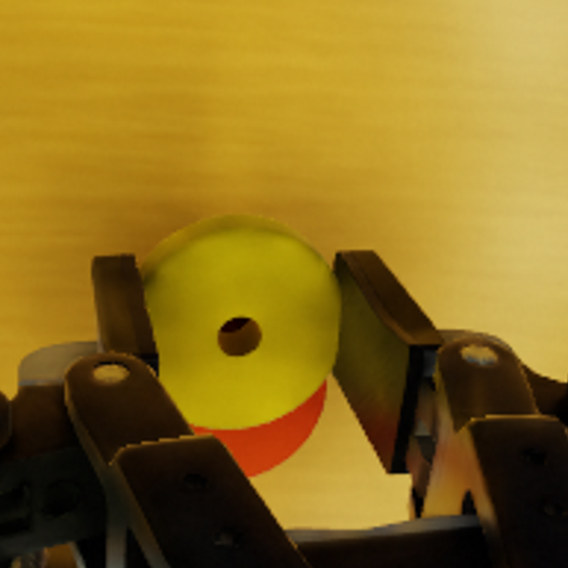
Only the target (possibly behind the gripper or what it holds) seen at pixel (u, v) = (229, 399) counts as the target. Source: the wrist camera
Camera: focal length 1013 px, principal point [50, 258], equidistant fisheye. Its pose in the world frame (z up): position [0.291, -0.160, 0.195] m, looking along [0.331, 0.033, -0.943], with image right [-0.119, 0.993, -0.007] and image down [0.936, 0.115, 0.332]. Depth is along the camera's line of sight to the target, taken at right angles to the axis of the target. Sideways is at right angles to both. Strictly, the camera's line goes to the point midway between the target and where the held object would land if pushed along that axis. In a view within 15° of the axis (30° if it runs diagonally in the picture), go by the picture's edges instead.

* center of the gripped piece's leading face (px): [229, 313]
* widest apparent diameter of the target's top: 201 px
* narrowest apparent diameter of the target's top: 175 px
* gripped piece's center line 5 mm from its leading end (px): [234, 325]
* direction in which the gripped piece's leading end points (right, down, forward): [-0.02, -0.39, 0.92]
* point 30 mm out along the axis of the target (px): [257, 485]
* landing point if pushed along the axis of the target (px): [226, 305]
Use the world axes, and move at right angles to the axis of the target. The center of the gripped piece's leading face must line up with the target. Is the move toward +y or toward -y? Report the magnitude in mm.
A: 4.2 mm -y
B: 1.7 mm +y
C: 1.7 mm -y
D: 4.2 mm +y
D
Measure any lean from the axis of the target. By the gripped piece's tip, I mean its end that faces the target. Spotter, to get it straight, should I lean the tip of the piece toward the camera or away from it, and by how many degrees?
Away from the camera, 4°
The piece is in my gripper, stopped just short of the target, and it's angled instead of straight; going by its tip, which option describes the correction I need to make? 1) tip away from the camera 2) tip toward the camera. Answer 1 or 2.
1
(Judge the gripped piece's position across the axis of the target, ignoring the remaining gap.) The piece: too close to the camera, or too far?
Too close
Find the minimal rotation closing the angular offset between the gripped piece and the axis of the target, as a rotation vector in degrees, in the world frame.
[2, -3, 0]
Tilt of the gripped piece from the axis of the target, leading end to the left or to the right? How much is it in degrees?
0°
